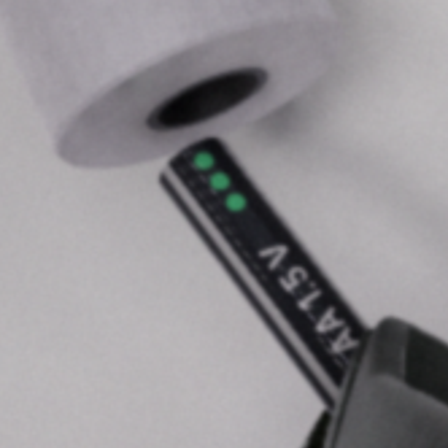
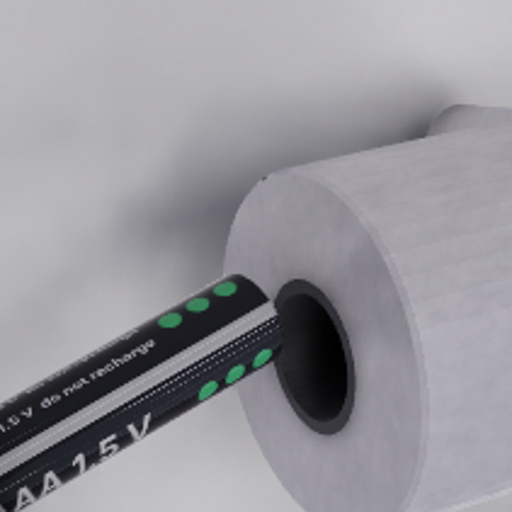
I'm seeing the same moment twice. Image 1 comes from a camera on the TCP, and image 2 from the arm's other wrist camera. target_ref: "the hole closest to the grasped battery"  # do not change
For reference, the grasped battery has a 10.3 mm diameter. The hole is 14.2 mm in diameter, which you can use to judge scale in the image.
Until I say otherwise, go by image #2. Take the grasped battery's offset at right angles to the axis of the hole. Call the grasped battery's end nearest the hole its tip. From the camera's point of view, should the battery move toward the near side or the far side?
Toward the far side.

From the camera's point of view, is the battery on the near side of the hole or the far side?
The near side.

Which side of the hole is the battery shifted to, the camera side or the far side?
The camera side, 1.5 mm.

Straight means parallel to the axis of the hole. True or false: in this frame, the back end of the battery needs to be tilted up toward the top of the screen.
True

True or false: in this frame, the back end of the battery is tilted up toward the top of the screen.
False

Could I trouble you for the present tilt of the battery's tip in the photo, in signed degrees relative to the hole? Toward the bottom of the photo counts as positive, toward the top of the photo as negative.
-14°

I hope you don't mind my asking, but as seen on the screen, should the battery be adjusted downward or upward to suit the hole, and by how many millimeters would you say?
Downward, 5.9 mm
